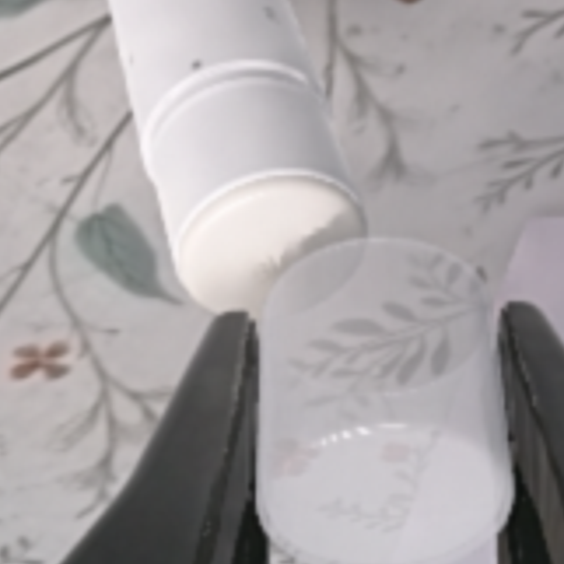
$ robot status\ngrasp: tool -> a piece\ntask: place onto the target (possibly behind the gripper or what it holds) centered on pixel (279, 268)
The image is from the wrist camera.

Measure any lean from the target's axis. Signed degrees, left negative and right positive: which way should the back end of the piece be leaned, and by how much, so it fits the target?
+13°
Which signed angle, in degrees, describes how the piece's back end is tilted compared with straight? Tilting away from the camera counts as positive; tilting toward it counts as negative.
-5°
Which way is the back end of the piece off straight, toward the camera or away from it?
Toward the camera, by 5°.
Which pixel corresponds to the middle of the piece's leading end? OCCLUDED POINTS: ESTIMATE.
(378, 320)
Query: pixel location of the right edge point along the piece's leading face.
(492, 301)
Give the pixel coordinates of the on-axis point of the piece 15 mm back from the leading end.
(382, 426)
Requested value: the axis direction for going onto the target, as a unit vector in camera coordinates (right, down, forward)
[-0.29, -0.66, 0.69]
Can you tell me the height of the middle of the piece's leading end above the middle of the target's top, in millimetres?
11
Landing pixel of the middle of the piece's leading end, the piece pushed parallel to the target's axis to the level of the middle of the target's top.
(352, 252)
